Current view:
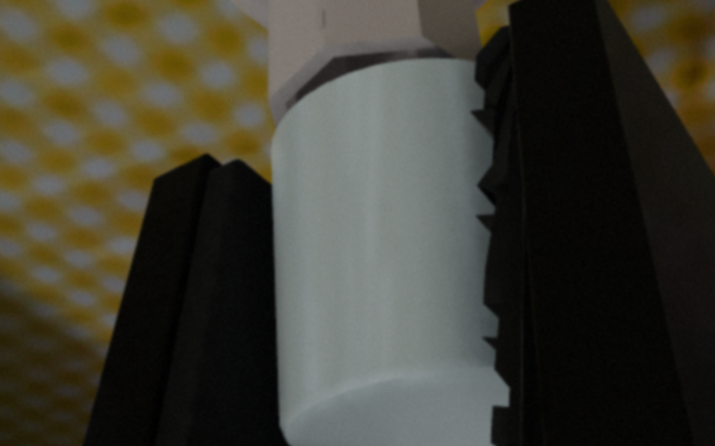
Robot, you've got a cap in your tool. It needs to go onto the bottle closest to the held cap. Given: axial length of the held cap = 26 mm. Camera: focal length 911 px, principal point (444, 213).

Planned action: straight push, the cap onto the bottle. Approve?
Not yet. Swing the cap's back end 8 degrees to the near side, pivoting on its leading end. Shift the cap 0.0028 m left and 0.0018 m to the near side. Then slide it straight on.
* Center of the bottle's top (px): (382, 119)
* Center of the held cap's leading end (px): (415, 145)
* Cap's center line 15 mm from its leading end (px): (434, 296)
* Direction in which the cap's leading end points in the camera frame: [-0.12, -0.87, 0.48]
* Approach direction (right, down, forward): [-0.11, -0.80, 0.59]
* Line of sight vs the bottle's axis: 47 degrees
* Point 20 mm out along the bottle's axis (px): (399, 310)
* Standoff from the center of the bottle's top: 0.0019 m
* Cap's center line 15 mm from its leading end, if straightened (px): (432, 284)
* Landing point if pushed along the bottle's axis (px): (414, 129)
